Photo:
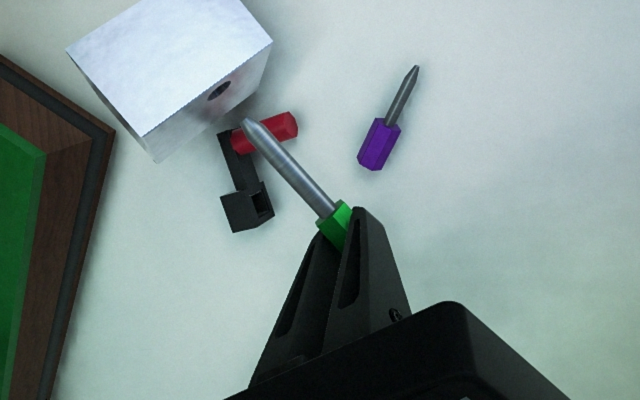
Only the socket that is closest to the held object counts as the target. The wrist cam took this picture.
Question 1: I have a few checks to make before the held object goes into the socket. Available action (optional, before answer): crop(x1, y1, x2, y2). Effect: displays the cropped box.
crop(180, 80, 310, 210)
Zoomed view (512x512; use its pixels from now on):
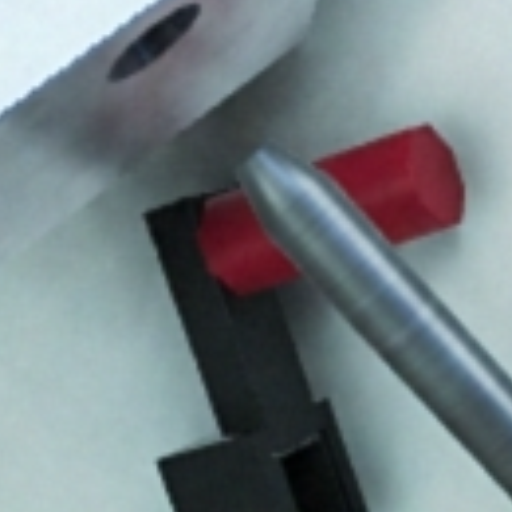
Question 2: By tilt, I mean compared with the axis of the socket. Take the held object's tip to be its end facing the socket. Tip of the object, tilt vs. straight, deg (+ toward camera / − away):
5.6°
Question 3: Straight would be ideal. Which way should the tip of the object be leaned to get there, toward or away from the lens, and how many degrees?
Away from the lens, 5.6°
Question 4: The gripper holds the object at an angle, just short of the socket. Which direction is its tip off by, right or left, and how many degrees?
Left, 2.5 degrees
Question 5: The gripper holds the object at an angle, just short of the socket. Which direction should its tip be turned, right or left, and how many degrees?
Right, 2.5 degrees
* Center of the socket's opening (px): (154, 43)
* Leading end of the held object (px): (251, 154)
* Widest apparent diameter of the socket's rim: 118 px
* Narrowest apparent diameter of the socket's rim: 29 px
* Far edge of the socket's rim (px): (163, 53)
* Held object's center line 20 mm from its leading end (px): (398, 315)
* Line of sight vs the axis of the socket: 76.7°
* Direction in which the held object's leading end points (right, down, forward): [-0.66, -0.73, -0.18]
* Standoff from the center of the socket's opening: 13.5 mm
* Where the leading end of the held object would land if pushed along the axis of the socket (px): (155, 40)
